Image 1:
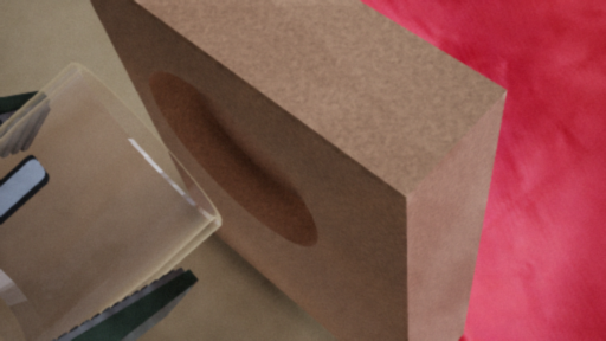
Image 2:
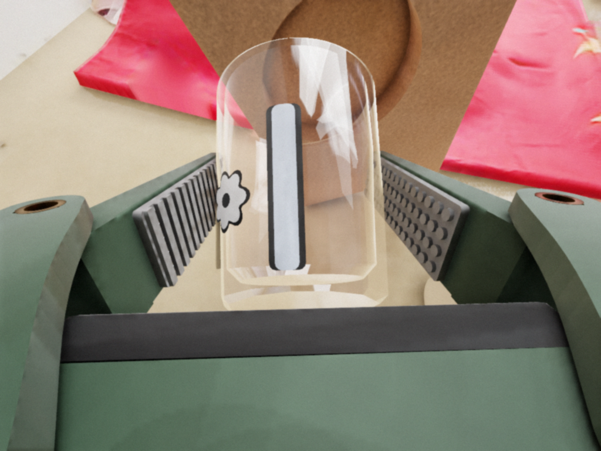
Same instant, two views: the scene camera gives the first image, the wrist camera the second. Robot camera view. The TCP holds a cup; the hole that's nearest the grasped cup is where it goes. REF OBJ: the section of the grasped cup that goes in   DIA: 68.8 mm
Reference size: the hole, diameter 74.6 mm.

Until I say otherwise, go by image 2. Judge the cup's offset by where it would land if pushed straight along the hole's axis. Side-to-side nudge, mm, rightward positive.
21.8 mm
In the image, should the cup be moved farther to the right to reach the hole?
Yes
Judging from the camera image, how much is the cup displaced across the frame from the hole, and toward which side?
21.8 mm toward the left
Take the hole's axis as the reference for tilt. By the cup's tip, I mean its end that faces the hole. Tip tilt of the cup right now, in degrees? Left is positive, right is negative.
-9°
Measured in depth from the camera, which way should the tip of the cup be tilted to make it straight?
Away from the camera
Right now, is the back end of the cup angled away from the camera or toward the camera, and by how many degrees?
Away from the camera, 13 degrees
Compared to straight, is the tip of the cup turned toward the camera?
Yes
